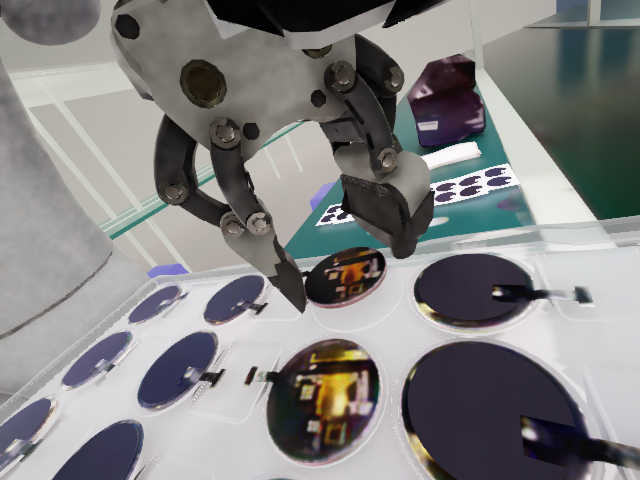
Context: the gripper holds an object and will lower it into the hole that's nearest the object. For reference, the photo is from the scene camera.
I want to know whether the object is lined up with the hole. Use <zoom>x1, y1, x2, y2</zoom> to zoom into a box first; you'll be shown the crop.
<zoom>270, 200, 450, 380</zoom>
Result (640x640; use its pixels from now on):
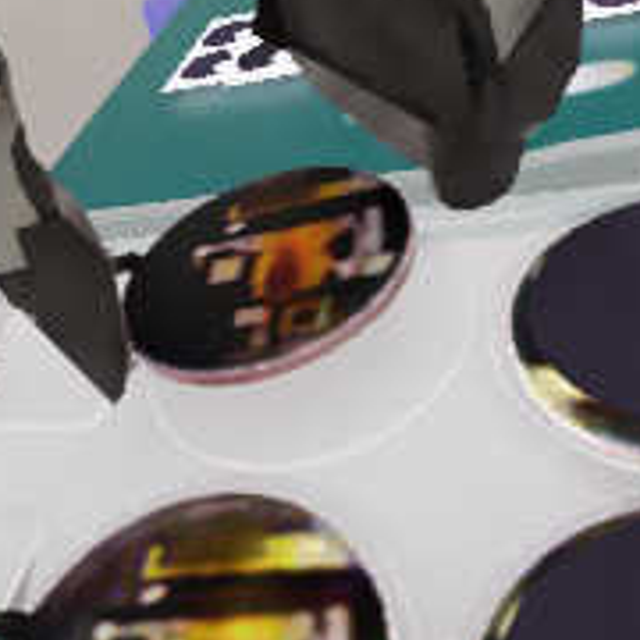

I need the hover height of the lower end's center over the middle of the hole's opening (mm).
6.6 mm

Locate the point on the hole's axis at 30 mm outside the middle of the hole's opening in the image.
(227, 160)

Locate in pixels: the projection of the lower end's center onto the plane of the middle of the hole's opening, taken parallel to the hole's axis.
(282, 306)

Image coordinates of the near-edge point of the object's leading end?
(308, 368)

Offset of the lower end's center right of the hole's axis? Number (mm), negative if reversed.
-1.3

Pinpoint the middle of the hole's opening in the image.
(300, 326)

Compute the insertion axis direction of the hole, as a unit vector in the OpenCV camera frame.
[0.38, 0.81, 0.44]

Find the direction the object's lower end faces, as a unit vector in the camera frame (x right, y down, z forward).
[0.40, 0.81, 0.43]

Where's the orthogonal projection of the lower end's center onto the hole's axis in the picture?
(286, 292)

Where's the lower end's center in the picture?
(267, 273)

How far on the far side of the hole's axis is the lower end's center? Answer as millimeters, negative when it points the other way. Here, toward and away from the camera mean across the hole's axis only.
6.1

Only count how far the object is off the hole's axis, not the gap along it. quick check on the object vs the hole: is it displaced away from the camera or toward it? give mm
away from the camera, 6.1 mm
